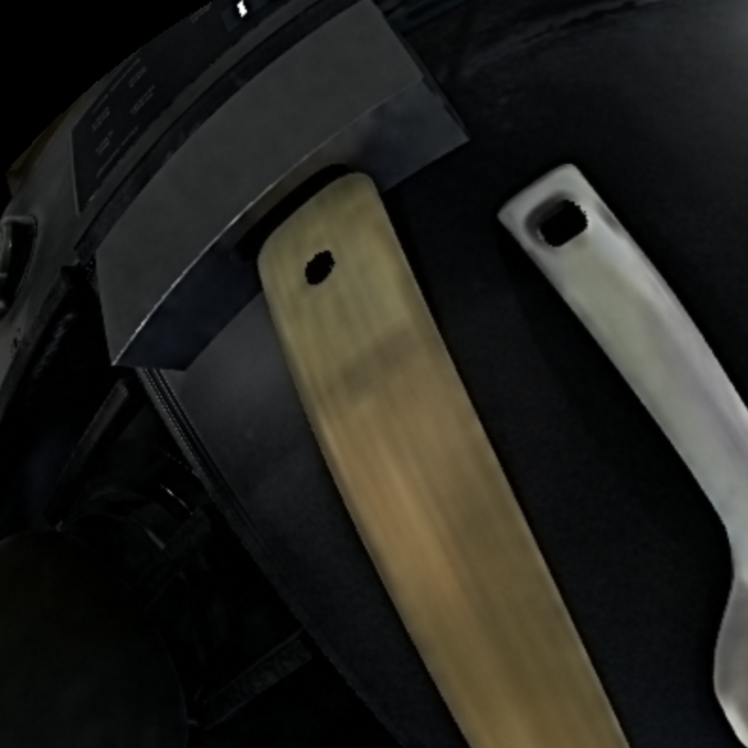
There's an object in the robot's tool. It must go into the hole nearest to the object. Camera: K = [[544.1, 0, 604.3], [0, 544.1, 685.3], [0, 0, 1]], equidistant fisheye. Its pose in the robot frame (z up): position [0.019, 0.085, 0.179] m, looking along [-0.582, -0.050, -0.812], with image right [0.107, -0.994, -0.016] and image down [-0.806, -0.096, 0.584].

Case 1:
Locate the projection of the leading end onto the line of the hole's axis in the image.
(289, 220)
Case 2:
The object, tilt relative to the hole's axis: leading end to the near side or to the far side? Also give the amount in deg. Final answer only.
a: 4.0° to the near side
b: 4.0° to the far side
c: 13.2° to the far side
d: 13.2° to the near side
b
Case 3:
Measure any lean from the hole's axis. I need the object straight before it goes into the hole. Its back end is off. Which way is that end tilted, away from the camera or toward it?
Toward the camera.
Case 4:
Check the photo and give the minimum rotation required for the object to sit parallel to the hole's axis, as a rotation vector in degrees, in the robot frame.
[2, -3, -1]
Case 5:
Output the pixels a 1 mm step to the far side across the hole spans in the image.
3.3
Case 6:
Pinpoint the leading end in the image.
(308, 213)
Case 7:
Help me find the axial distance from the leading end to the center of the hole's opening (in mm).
2.4 mm
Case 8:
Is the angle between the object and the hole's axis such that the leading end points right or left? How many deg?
right, 0.2°
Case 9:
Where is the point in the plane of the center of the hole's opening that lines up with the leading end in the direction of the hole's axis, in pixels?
(305, 205)
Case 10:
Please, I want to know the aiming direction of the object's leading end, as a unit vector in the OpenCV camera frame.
[-0.43, -0.89, -0.18]
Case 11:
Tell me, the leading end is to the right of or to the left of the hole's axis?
right
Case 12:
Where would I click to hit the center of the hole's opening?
(286, 213)
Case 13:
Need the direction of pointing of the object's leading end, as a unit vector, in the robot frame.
[0.77, 0.52, -0.36]
